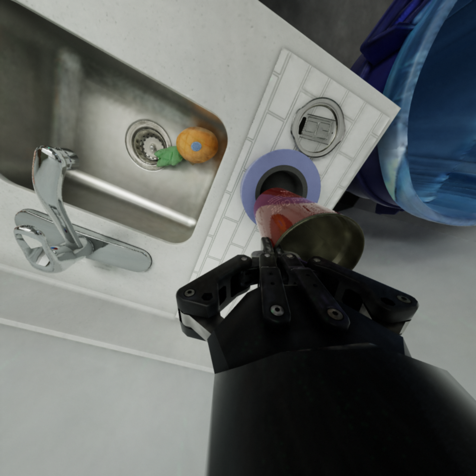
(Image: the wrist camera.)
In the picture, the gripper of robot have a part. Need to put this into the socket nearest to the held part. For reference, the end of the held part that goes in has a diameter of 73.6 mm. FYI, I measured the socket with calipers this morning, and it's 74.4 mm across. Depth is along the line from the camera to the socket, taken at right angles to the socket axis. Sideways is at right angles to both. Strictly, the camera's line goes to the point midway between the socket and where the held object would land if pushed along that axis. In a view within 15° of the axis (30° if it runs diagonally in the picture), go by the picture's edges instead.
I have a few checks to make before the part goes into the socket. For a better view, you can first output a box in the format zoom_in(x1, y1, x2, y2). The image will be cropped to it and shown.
zoom_in(190, 130, 350, 290)
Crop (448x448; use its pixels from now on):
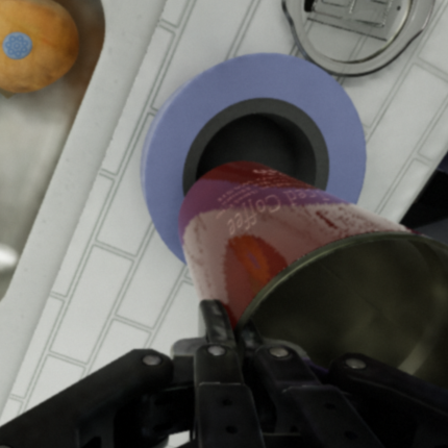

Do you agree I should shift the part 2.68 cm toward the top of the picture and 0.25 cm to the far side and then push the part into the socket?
No. Swing the part's rear end 4.7° toward the top of the picture and 5.9° to the near side, pivoting on its leading end. Then make that move, and push it straight in.
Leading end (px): (234, 220)
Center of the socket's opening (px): (256, 178)
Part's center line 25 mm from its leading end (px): (247, 234)
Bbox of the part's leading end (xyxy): [177, 160, 292, 272]
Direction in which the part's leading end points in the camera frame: [-0.10, -0.48, 0.87]
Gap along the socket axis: 1.67 cm
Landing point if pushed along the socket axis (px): (228, 214)
